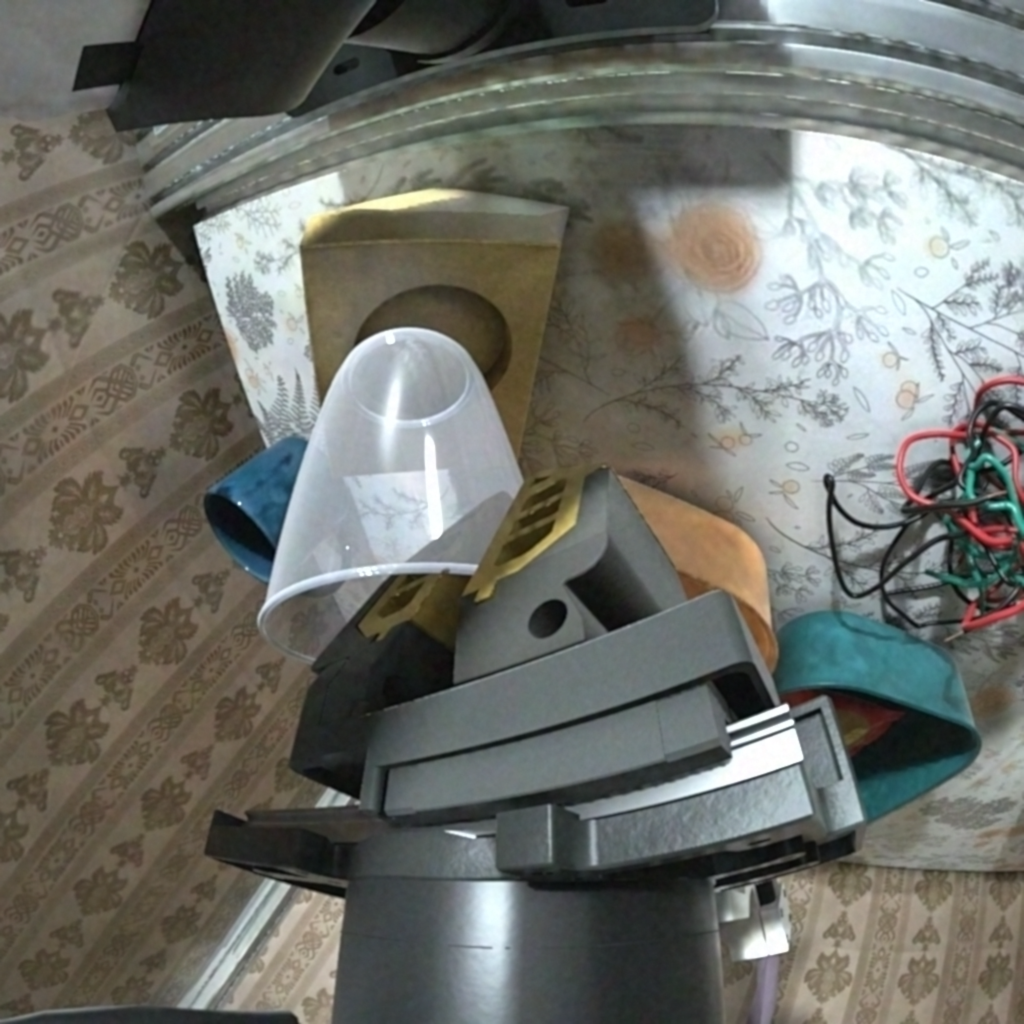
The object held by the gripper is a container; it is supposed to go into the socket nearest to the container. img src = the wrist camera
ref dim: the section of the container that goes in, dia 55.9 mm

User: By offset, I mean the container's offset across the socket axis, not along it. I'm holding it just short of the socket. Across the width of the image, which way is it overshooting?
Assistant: To the left.
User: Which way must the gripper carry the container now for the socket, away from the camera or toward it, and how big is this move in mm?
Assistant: Toward the camera, 6.1 mm.
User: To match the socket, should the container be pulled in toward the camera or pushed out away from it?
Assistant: Pulled in
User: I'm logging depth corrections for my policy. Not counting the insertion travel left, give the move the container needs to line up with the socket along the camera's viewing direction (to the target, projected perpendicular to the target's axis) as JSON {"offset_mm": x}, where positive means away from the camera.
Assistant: {"offset_mm": -6.1}
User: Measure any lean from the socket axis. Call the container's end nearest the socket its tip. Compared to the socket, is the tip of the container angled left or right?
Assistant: Right.
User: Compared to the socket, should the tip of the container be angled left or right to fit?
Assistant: Left.
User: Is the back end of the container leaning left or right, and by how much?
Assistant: Left, 4°
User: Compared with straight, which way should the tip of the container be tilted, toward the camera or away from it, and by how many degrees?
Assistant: Away from the camera, 6°
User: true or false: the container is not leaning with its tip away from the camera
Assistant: true
